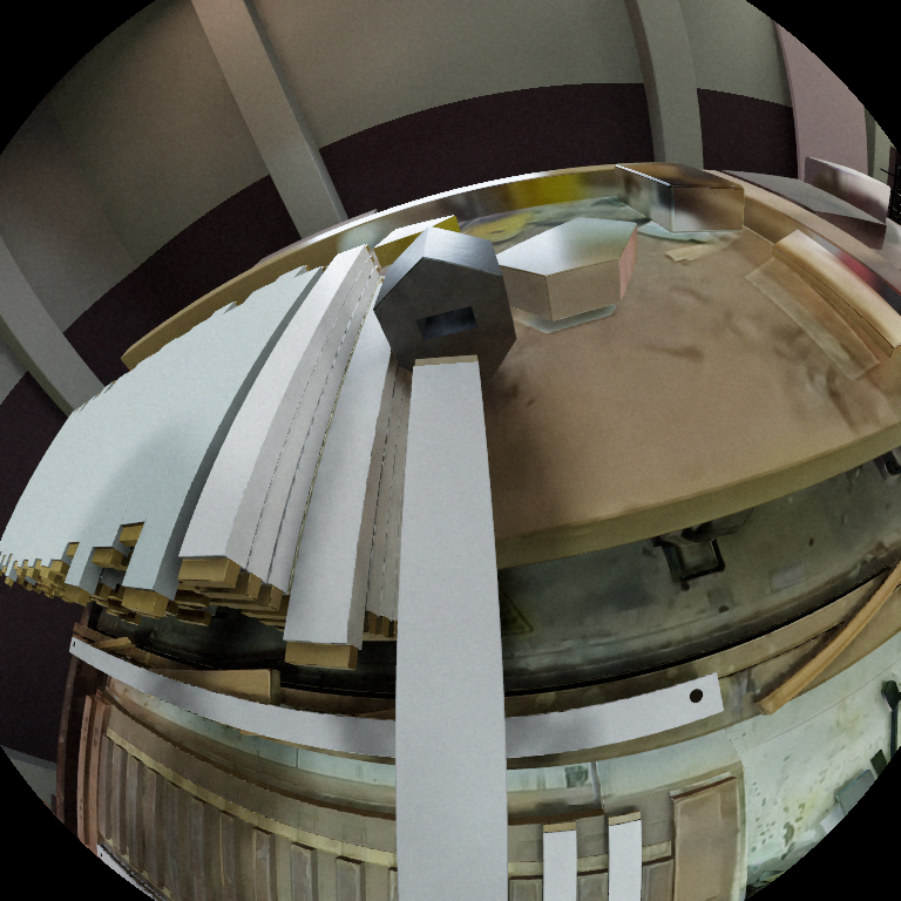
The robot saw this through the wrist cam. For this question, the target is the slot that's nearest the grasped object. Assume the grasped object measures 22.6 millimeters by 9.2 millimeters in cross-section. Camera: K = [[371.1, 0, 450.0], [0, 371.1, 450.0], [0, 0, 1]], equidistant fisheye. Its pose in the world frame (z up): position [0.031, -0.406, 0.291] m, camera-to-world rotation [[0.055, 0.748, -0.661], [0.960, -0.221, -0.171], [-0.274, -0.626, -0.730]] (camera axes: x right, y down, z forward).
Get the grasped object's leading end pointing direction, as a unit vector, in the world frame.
[-1.00, 0.06, 0.07]
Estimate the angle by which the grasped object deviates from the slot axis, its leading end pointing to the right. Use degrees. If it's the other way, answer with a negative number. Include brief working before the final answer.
Leading end at [446, 361]
50 mm back along its center line: [448, 478]
If it were straight, that would be at [446, 470]
The difference has a component of 1.7 px to the right
At about 3.65 px/mm, that's 1.7 / 3.65 = 0.5 mm
Its tail end leans asin(0.5 / 50) = 1° that way, so its leading end points to the left
Answer: -1
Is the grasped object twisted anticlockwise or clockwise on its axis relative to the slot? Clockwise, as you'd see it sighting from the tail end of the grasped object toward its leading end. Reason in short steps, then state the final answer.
Across its leading end, its midline runs from [416, 364] to [477, 359]
Matched to the slot, that would run from [417, 368] to [476, 354]
So it's rolled about 11° clockwise
Answer: Clockwise
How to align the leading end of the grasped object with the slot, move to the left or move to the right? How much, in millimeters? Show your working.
Leading end at [446, 361], slot at [446, 323]
Gap along the axis ≈ 27.6 mm
Pushed straight in, it lands at [446, 324]
Its miss has a component of 0.2 px to the right
Scale that way ≈ 2.37 px/mm
Offset = 0.2 / 2.37 = 0.1 mm
Answer: 0.1 mm left
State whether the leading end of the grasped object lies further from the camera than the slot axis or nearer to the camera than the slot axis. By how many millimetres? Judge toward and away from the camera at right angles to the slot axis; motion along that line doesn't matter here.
0.2 mm further
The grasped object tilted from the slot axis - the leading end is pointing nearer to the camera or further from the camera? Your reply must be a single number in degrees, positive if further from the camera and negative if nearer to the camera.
-4
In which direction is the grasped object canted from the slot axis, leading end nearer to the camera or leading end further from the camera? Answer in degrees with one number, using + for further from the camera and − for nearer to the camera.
-4
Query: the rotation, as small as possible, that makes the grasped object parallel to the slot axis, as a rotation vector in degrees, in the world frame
[0, -4, 1]
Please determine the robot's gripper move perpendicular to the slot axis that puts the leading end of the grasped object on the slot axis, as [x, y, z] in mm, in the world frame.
[0.0, 0.0, 0.2]
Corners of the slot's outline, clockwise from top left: [415, 320], [471, 306], [477, 327], [423, 340]
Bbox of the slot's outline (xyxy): [415, 306, 477, 340]
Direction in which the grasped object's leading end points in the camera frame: [-0.01, -0.80, 0.60]
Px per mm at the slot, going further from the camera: 2.0
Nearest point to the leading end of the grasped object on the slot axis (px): [446, 361]
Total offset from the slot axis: 0.2 mm
